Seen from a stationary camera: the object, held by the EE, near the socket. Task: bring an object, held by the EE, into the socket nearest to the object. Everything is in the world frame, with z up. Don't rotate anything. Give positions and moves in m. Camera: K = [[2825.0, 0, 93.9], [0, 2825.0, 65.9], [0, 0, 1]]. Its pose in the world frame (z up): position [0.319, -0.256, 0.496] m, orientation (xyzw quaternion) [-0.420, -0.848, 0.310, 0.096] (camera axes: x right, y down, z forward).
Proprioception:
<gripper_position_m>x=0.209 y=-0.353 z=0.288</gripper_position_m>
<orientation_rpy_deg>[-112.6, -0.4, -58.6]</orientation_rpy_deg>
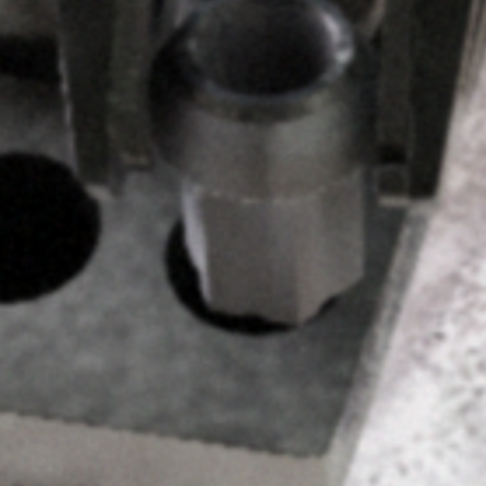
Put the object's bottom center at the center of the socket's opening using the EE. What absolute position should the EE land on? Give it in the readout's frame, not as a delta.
x=0.206 y=-0.358 z=0.282
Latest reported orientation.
[-112.6, -0.4, -58.6]
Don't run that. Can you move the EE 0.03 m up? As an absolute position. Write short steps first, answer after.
Now at x=0.209 y=-0.353 z=0.288
Move by x=0.000 y=0.000 z=0.030
x: 0.209 + 0.000 = 0.209
y: -0.353 + 0.000 = -0.353
z: 0.288 + 0.030 = 0.318
Final answer: x=0.209 y=-0.353 z=0.318
